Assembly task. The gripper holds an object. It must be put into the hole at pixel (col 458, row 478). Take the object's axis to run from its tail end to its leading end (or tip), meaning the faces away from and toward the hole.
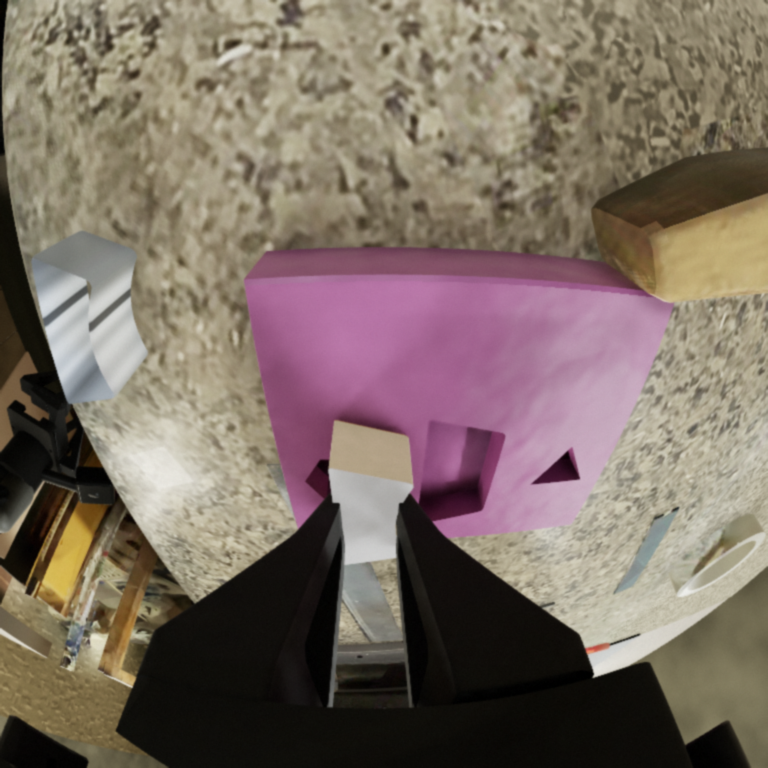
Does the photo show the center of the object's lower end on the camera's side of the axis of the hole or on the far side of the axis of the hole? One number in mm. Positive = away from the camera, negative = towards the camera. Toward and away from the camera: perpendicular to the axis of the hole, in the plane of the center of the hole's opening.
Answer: -6.8
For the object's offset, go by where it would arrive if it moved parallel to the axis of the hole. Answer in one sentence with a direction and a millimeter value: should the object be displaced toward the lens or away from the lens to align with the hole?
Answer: It should be displaced 6.8 mm away from the lens.
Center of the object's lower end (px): x=372, y=478
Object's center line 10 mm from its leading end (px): x=372, y=503
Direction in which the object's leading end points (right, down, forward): [-0.02, -0.58, 0.82]
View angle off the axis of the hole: 51°
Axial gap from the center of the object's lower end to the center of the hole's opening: 1.0 mm
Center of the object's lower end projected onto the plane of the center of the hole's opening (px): x=372, y=475
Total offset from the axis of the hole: 27.9 mm
